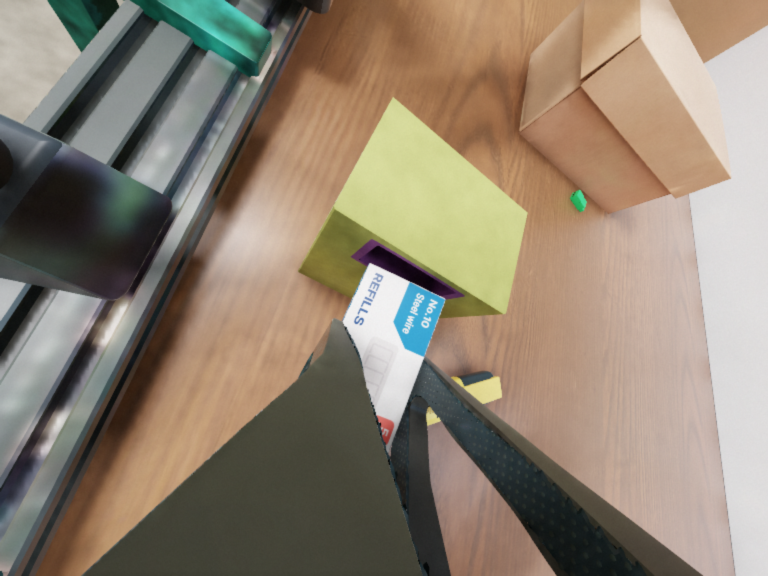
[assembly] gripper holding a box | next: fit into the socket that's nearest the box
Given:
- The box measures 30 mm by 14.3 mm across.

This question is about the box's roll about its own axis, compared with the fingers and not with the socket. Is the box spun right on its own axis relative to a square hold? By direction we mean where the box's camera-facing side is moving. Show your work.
Across its leading end, its midline runs from (367, 266) to (438, 300)
Square in the fingers, that would run from (368, 265) to (434, 301)
So it's rolled about 12° left
Final answer: no
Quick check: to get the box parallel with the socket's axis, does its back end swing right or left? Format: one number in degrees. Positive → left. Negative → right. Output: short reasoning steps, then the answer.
Leading end at (403, 284)
30 mm back along its center line: (371, 361)
If it were straight, that would be at (374, 362)
The difference has a component of 3.2 px left
At about 2.94 px/mm, that's 3.2 / 2.94 = 1.1 mm
Its back end leans asin(1.1 / 30) = 2° that way, so its leading end points right
Final answer: -2
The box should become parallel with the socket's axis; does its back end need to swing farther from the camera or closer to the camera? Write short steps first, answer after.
If it were straight, the box would be seen about 69° from end-on
It's seen about 75° from end-on
Its back end leans 75 - 69 = 6° farther from the camera, so its leading end points closer to the camera
Final answer: closer
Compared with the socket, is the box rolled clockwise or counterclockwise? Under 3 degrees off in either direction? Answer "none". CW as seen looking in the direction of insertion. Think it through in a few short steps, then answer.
Across its leading end, its midline runs from (367, 266) to (438, 300)
Matched to the socket, that would run from (369, 265) to (434, 301)
So it's rolled about 13° counterclockwise
Final answer: counterclockwise
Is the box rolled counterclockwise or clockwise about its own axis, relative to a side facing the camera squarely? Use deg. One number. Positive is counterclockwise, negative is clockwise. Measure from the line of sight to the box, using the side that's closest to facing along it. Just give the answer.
-11
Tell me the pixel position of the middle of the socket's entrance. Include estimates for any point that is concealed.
(406, 275)
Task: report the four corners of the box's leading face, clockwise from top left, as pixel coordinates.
(369, 261), (446, 298), (431, 302), (364, 270)
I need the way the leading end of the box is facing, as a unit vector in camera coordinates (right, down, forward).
[0.39, -0.89, 0.22]
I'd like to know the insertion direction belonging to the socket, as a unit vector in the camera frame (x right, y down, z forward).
[0.35, -0.88, 0.32]
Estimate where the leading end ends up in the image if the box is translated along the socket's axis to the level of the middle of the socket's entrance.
(406, 275)
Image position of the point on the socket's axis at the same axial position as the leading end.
(403, 284)
